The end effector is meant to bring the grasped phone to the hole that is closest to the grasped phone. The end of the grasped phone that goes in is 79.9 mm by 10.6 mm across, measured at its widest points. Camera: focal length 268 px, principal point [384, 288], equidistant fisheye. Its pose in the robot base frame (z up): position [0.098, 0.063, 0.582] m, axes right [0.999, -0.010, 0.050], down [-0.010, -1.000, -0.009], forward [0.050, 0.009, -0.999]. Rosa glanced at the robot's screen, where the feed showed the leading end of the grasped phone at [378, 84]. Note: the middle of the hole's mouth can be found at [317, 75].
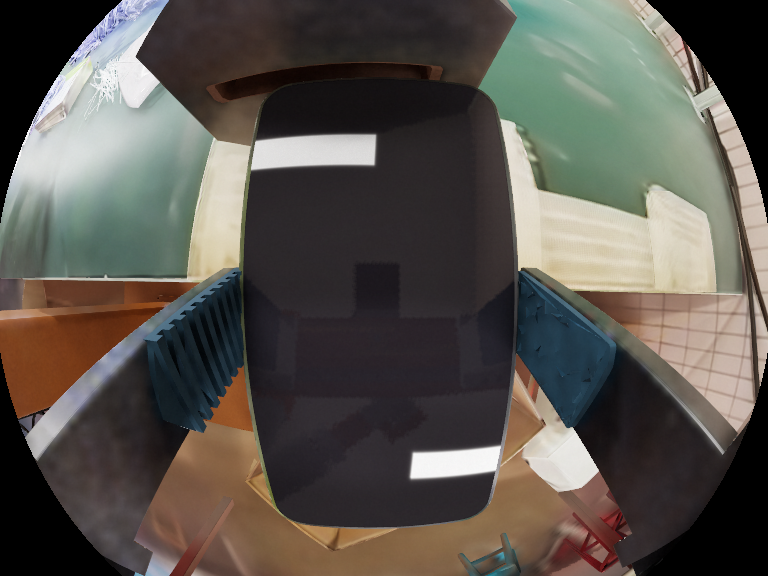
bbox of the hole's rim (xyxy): [213, 66, 432, 101]
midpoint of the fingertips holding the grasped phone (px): [380, 305]
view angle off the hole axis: 45 degrees
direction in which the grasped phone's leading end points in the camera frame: [-0.01, -1.00, 0.00]
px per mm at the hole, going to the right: 2.7
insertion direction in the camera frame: [-0.01, -1.00, 0.01]
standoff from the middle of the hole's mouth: 7 mm
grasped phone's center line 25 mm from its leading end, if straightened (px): [379, 141]
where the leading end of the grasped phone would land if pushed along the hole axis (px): [378, 72]

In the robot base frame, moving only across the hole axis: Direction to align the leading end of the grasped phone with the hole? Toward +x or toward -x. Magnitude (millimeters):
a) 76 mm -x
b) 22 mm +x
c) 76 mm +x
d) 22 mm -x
d

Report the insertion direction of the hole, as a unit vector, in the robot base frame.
[0.00, 1.00, 0.00]

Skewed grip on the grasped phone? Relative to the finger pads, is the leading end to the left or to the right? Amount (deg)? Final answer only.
0 degrees

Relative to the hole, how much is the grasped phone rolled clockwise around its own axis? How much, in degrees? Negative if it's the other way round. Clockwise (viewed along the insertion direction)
-1

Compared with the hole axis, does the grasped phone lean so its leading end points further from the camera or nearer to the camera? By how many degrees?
1 degree nearer

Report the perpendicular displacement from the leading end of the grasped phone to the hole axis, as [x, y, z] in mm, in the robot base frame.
[-21.9, 0.0, -0.8]

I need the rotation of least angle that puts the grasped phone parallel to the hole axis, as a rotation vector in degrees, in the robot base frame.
[-1, 0, 0]
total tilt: 1 degree
